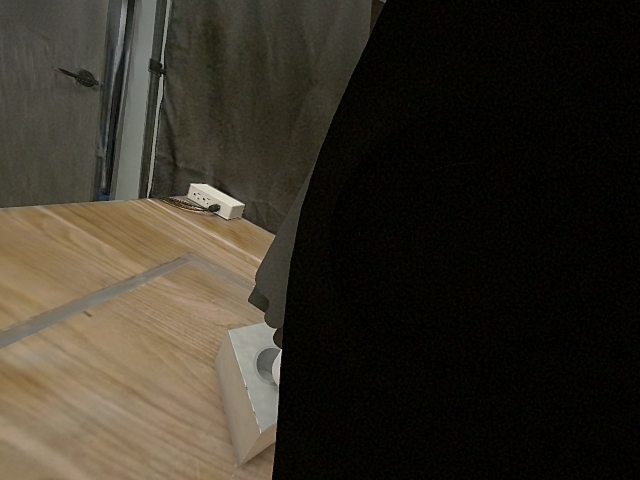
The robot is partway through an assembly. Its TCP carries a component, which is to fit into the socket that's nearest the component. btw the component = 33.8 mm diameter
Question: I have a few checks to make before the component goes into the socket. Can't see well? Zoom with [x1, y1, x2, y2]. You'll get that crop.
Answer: [210, 330, 360, 480]
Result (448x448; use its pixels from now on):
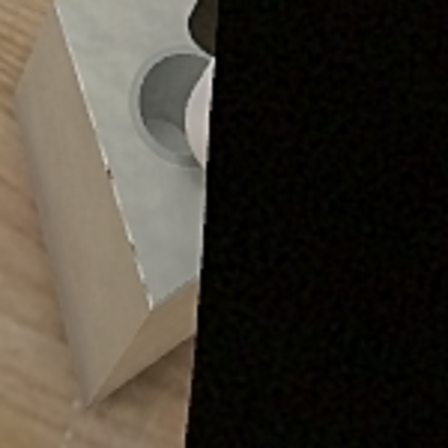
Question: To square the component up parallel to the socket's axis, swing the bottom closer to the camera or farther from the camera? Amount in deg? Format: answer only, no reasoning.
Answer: 6 degrees closer
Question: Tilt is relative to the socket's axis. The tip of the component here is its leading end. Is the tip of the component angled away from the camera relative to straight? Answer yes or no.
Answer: yes
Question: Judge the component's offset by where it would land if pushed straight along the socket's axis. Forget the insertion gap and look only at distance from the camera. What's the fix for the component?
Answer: Move it away from the camera.
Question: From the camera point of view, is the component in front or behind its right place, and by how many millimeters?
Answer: In front, 8.9 mm
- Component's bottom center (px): [235, 122]
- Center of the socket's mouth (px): [189, 101]
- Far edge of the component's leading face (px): [259, 79]
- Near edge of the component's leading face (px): [207, 173]
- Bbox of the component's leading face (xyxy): [184, 69, 283, 184]
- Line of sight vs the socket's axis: 38 degrees
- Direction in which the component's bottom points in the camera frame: [-0.44, 0.79, 0.42]
